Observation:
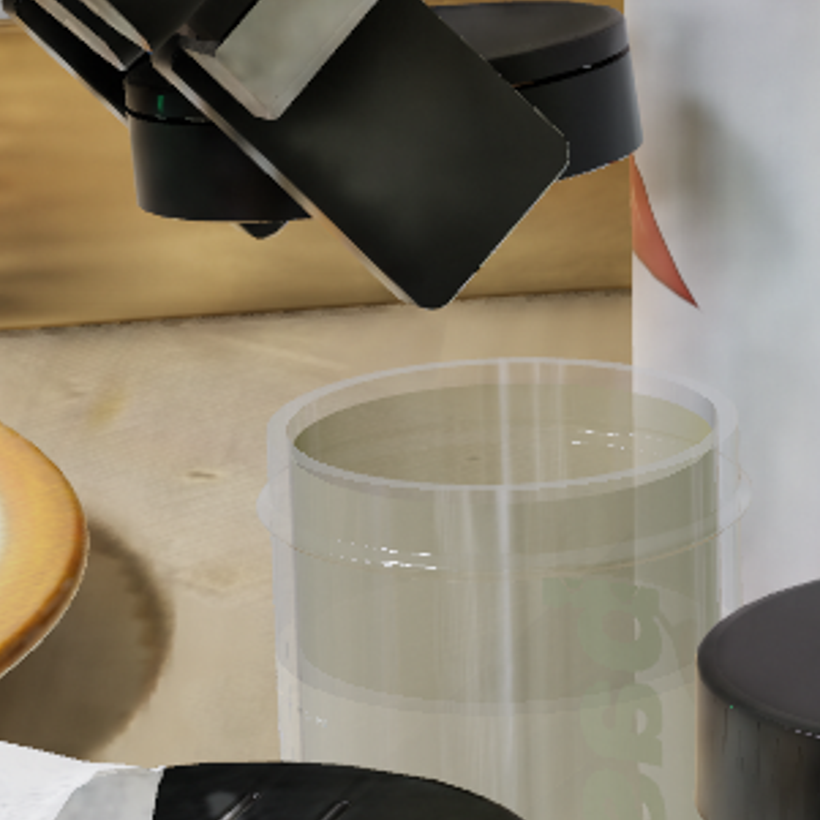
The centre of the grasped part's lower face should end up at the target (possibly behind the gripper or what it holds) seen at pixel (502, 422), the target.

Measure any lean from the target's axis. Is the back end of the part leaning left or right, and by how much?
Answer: Left, 5°

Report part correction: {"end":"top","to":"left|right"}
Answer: {"end":"top","to":"right"}

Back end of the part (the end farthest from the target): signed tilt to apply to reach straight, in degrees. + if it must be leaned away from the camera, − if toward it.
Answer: -5°

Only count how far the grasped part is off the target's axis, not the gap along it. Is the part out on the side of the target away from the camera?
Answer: Yes

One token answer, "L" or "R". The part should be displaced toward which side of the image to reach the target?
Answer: R

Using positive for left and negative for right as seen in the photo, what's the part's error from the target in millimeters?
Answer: +10 mm
